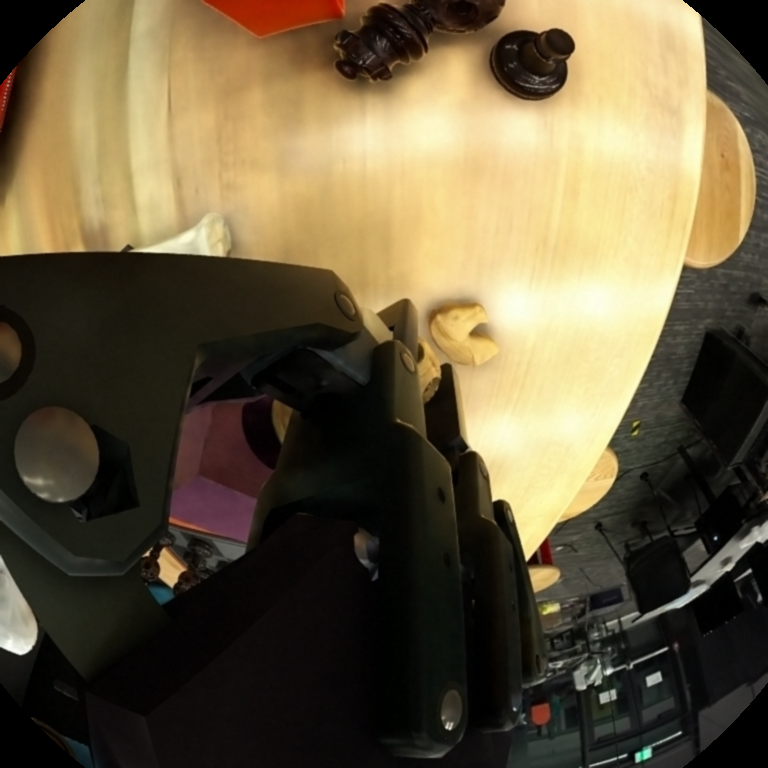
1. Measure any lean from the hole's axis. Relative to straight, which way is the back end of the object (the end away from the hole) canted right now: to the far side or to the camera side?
Far side
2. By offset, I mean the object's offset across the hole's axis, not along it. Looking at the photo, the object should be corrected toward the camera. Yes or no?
Yes
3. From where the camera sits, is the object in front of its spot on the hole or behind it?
behind
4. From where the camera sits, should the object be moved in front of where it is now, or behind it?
in front
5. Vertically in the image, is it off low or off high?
Low
